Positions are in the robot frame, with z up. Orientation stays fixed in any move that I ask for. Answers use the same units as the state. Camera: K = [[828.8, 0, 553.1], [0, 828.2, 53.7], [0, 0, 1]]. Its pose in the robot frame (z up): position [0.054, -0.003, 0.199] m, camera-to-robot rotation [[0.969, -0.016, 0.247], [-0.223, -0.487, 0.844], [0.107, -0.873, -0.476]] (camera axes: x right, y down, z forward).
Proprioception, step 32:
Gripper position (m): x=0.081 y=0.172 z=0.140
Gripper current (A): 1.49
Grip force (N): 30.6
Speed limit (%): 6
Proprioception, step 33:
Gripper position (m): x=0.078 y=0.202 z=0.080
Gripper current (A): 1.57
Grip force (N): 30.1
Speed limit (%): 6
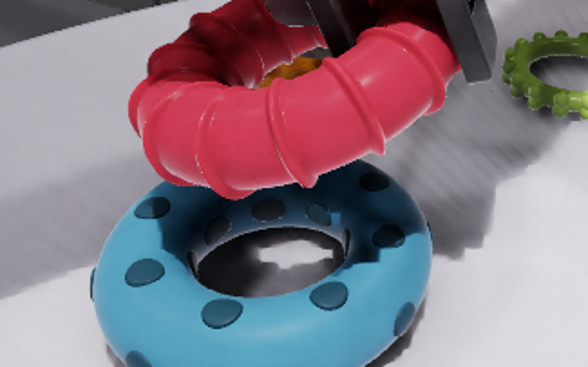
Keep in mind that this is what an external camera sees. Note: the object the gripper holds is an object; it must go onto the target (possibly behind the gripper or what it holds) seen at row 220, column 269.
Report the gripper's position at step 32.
x=0.081 y=0.172 z=0.140
